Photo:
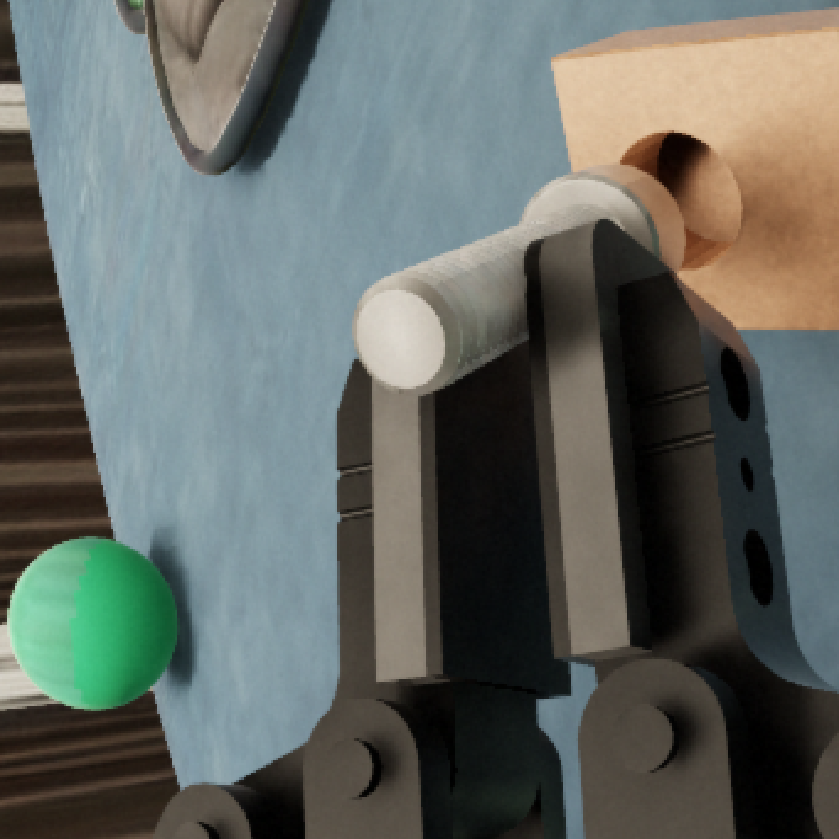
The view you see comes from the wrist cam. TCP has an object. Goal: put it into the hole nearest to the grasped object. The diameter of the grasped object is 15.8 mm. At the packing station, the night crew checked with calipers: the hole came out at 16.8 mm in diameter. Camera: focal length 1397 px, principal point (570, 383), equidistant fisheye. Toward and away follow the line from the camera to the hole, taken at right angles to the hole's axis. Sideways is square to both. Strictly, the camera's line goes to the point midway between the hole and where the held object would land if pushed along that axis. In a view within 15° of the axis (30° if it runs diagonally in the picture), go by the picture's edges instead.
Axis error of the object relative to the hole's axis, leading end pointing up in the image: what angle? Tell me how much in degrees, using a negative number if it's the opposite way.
-2

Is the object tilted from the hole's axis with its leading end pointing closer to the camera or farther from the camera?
farther

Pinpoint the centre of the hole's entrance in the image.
(676, 201)

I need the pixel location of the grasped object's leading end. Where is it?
(618, 234)

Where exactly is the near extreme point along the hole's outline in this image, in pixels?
(730, 169)

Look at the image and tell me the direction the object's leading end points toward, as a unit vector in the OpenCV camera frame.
[0.37, -0.26, 0.89]

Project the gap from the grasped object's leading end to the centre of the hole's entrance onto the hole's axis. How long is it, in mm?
14.5 mm

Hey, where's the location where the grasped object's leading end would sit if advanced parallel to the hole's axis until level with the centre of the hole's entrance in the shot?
(679, 199)

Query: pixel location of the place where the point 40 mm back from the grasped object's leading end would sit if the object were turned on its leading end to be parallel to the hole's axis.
(390, 370)
